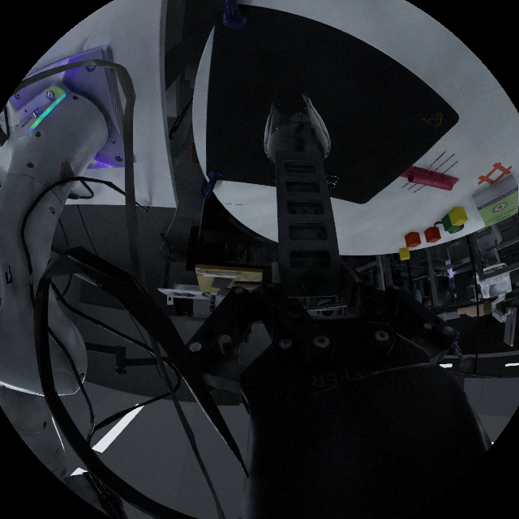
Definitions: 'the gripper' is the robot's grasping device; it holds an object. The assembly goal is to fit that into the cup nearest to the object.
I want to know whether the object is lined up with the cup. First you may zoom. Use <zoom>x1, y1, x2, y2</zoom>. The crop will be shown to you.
<zoom>190, 50, 470, 330</zoom>
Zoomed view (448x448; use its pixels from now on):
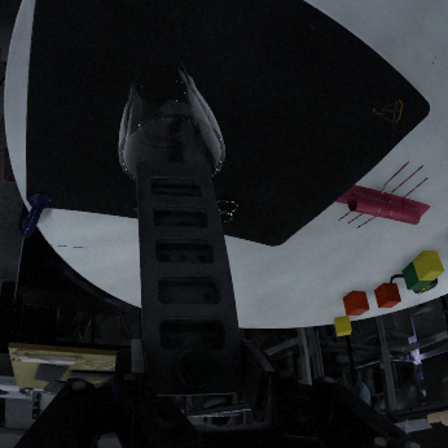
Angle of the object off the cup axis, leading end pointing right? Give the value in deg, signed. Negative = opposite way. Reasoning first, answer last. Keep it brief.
Leading end at (172, 163)
50 mm back along its center line: (180, 220)
If it were straight, that would be at (179, 221)
The difference has a component of 0.6 px right
At about 1.69 px/mm, that's 0.6 / 1.69 = 0.4 mm
Its tail end leans asin(0.4 / 50) = 0° that way
So: 0
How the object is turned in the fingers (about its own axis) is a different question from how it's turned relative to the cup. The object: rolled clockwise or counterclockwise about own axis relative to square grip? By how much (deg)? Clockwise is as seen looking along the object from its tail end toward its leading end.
Clockwise, 3°
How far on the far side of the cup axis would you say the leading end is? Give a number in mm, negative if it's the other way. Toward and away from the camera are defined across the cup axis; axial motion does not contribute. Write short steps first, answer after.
Leading end at (172, 163), cup at (172, 157)
Gap along the axis ≈ 17.1 mm
Pushed straight in, it lands at (169, 147)
Its miss has a component of 9.5 px toward the camera
Scale that way ≈ 1.01 px/mm
Offset = 9.5 / 1.01 = 9.4 mm
So: -9.4
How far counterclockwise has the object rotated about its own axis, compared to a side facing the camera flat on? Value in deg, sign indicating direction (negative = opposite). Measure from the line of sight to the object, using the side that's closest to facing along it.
-14
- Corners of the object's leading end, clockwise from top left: (140, 159), (203, 163), (202, 168), (139, 164)
